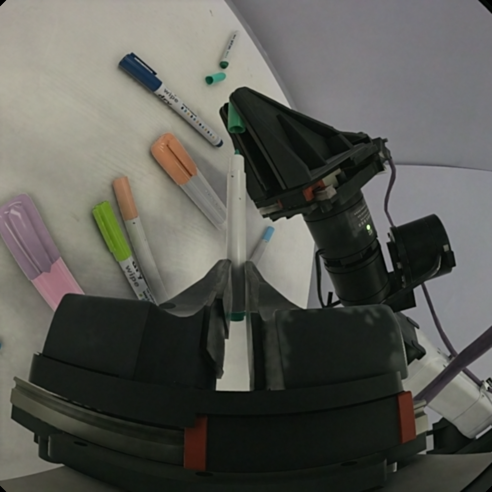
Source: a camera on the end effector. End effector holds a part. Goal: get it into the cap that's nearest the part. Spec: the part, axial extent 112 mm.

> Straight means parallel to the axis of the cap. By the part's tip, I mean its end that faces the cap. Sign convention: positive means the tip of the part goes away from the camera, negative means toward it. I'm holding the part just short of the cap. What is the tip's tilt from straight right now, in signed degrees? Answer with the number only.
4.8

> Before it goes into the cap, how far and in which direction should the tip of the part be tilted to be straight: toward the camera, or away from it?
4.8° toward the camera

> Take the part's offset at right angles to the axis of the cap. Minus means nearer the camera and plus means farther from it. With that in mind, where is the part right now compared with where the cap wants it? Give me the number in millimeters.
+3 mm

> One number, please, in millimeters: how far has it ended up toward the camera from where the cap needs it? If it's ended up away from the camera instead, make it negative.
-3 mm
